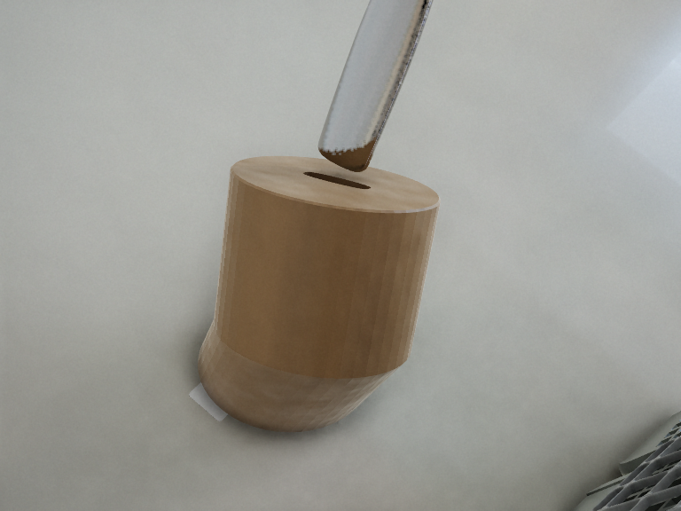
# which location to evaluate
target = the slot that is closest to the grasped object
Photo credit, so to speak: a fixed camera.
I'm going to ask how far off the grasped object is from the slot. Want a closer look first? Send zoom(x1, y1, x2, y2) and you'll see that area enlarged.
zoom(230, 0, 490, 260)
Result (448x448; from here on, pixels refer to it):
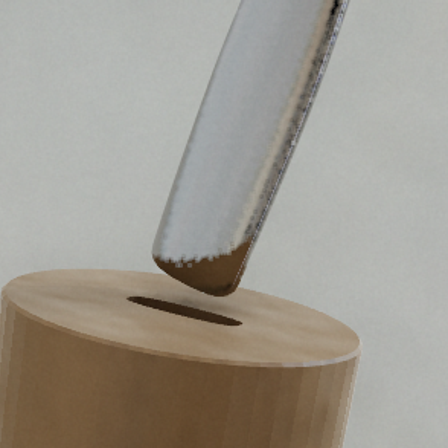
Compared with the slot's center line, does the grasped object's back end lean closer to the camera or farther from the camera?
closer
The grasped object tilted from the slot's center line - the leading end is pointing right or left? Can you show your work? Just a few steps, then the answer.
Leading end at [188, 281]
30 mm back along its center line: [246, 128]
If it were straight, that would be at [214, 117]
The difference has a component of 33.5 px right
At about 5.63 px/mm, that's 33.5 / 5.63 = 6.0 mm
Its back end leans asin(6.0 / 30) = 12° that way, so its leading end points left
So: left
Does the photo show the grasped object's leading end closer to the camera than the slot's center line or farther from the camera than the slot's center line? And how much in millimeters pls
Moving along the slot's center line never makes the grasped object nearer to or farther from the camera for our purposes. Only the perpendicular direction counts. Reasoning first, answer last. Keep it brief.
Leading end at [188, 281], slot at [183, 310]
Gap along the axis ≈ 3.5 mm
Pushed straight in, it lands at [186, 300]
Its miss has a component of 11.0 px farther from the camera
Scale that way ≈ 1.14 px/mm
Offset = 11.0 / 1.14 = 9.6 mm
So: 9.6 mm farther
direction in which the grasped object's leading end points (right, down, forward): [-0.34, 0.85, 0.40]
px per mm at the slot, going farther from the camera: 1.2
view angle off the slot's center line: 78 deg
